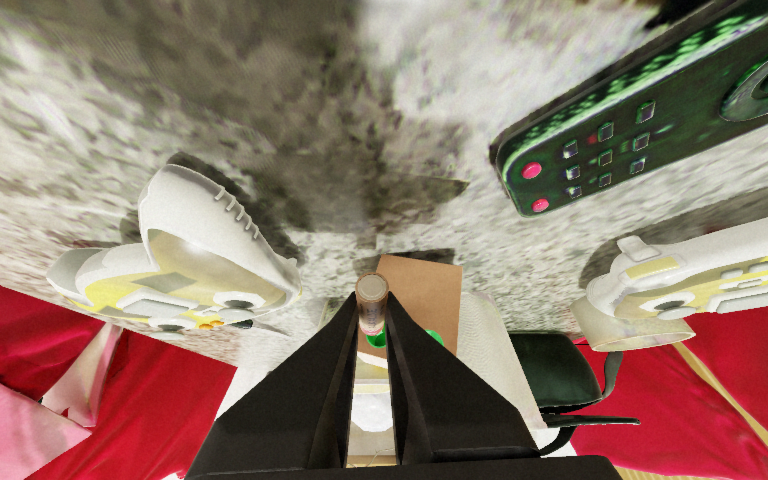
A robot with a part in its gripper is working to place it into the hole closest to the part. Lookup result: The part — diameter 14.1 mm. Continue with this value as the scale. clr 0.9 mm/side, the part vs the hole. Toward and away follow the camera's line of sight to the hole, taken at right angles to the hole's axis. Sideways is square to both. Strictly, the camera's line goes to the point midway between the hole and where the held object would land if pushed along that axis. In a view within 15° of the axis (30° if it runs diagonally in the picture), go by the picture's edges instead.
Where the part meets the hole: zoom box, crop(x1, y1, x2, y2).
crop(320, 270, 420, 370)
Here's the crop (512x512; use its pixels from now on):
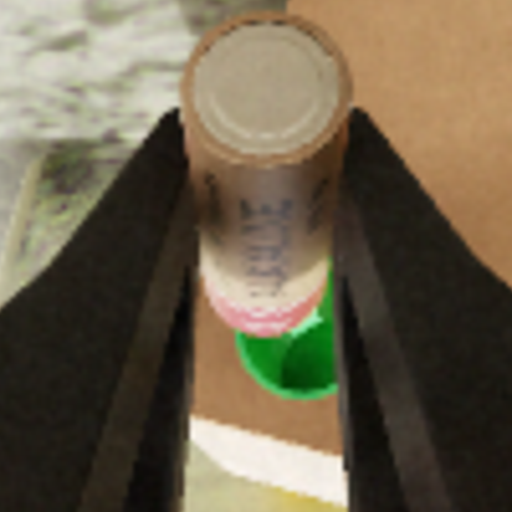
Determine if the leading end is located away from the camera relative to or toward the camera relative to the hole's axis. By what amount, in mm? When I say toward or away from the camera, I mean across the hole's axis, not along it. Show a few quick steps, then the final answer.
Leading end at (266, 276), hole at (305, 321)
Gap along the axis ≈ 10.5 mm
Pushed straight in, it lands at (280, 301)
Its miss has a component of 30.3 px away from the camera
Scale that way ≈ 8.19 px/mm
Offset = 30.3 / 8.19 = 3.7 mm
Final answer: 3.7 mm away
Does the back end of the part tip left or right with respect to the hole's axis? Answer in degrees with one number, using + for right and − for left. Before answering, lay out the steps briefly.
Leading end at (266, 276)
50 mm back along its center line: (266, 85)
If it were straight, that would be at (164, 90)
The difference has a component of 91.9 px right
At about 12.41 px/mm, that's 91.9 / 12.41 = 7.4 mm
Its back end leans asin(7.4 / 50) = 9° that way, so its leading end points left
Final answer: +9
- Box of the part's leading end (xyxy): [205, 216, 326, 339]
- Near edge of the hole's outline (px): (338, 381)
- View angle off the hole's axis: 17°
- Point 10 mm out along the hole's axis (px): (293, 297)
